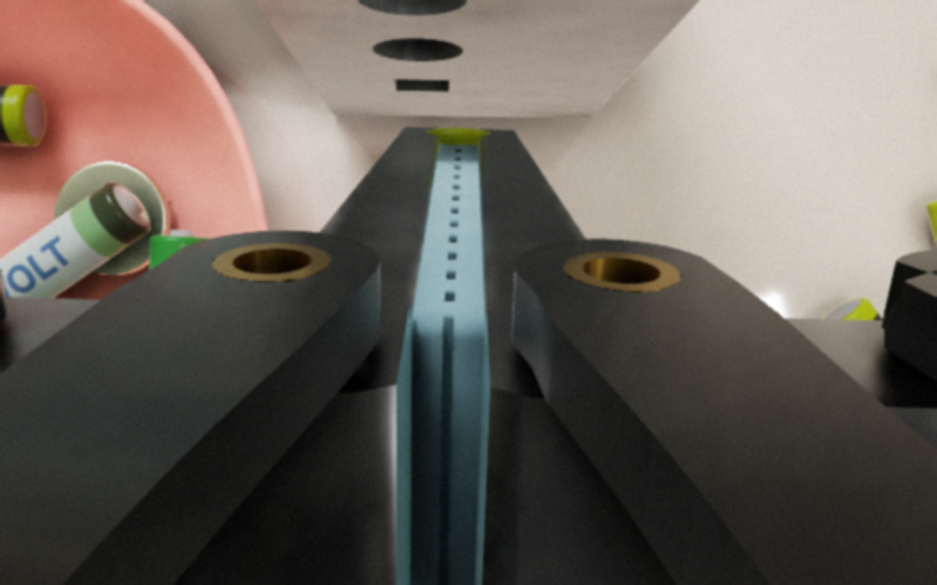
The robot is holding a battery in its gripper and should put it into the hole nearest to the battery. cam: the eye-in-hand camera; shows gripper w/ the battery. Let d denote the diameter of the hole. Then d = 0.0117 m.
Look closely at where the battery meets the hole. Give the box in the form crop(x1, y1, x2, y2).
crop(270, 0, 610, 340)
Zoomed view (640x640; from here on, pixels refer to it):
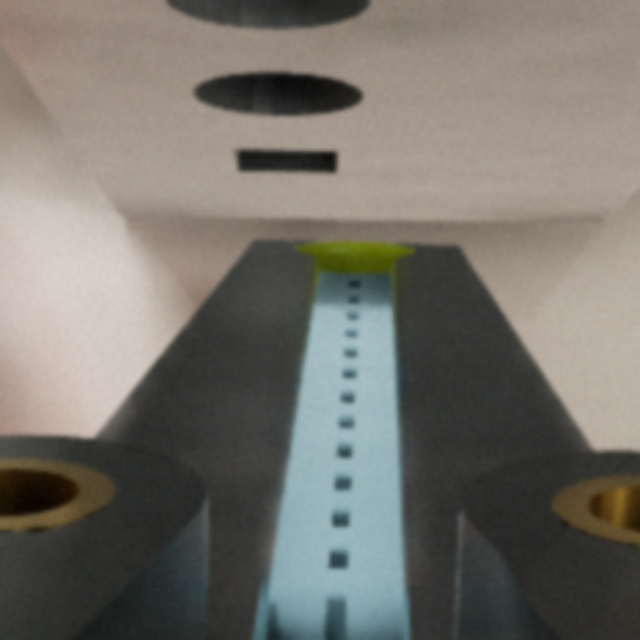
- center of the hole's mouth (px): [278, 95]
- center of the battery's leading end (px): [353, 252]
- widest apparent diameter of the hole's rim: 170 px
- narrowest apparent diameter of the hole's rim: 43 px
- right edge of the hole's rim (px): [363, 96]
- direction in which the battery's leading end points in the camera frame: [0.01, -1.00, 0.00]
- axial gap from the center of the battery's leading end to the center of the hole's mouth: 11.4 mm
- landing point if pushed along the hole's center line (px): [355, 81]
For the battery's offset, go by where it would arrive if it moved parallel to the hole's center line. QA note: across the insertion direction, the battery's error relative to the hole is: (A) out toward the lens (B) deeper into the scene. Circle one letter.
A
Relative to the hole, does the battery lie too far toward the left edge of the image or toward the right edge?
It lies too far toward the right edge.
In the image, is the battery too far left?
No
